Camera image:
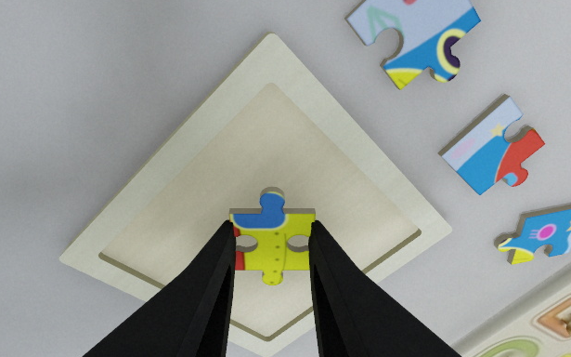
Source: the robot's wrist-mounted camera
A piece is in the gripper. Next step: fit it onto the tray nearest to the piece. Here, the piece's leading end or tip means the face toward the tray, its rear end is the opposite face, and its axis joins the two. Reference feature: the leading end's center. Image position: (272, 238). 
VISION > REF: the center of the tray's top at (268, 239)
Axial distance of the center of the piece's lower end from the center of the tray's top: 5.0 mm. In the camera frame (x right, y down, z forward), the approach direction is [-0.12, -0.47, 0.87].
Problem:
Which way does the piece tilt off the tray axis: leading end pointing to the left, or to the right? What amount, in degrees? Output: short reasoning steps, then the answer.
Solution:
Leading end at (272, 238)
10 mm back along its center line: (272, 260)
If it were straight, that would be at (275, 259)
The difference has a component of 3.6 px to the left
At about 2.98 px/mm, that's 3.6 / 2.98 = 1.2 mm
Its rear end leans asin(1.2 / 10) = 7° that way, so its leading end points to the right
Answer: Right, 7 degrees

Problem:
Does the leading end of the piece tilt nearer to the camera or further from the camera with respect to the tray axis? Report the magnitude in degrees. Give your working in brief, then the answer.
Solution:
If it were straight, the piece would be seen about 43° from end-on
It's seen about 47° from end-on
Its rear end leans 47 - 43 = 4° further from the camera, so its leading end points nearer to the camera
Answer: Nearer, 4 degrees

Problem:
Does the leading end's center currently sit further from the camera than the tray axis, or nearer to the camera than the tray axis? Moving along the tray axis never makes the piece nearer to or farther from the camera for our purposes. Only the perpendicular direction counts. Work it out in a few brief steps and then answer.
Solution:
Leading end at (272, 238), tray at (268, 239)
Gap along the axis ≈ 5.0 mm
Pushed straight on, it lands at (270, 229)
Its miss has a component of 9.5 px nearer to the camera
Scale that way ≈ 1.99 px/mm
Offset = 9.5 / 1.99 = 4.8 mm
Answer: Nearer

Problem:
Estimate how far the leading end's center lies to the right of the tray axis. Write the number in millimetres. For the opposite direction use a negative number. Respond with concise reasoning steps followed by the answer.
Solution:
Leading end at (272, 238), tray at (268, 239)
Gap along the axis ≈ 5.0 mm
Pushed straight on, it lands at (270, 229)
Its miss has a component of 3.9 px to the right
Scale that way ≈ 2.62 px/mm
Offset = 3.9 / 2.62 = 1.5 mm
Answer: 1.5

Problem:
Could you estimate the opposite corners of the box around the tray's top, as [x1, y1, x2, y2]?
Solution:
[97, 76, 420, 337]

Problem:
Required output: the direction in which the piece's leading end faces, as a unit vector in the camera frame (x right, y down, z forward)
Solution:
[0.00, -0.53, 0.85]

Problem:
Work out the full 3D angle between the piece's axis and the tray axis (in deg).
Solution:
8 degrees
